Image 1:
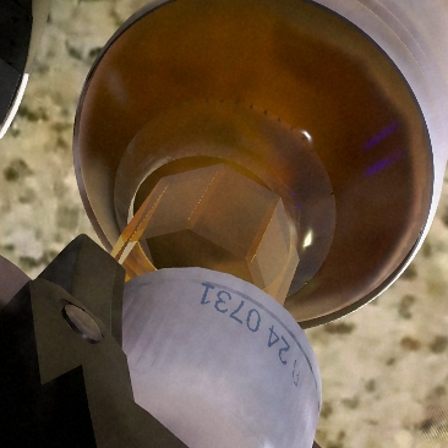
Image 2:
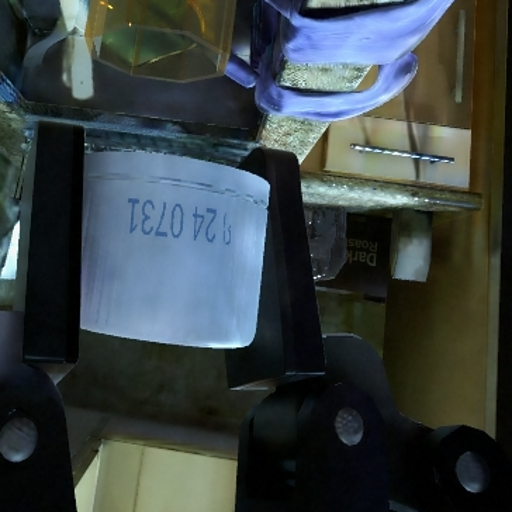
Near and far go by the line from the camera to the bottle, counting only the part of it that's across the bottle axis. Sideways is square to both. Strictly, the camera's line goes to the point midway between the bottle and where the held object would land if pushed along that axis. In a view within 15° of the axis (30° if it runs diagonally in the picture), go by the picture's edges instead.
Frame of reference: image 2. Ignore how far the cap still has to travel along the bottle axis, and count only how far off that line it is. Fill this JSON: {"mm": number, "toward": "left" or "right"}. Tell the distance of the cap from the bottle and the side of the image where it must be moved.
{"mm": 5.6, "toward": "left"}
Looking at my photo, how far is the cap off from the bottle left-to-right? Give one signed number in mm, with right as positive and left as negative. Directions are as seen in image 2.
+5.6 mm
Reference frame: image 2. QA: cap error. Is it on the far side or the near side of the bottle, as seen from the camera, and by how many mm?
Near side, 3.1 mm
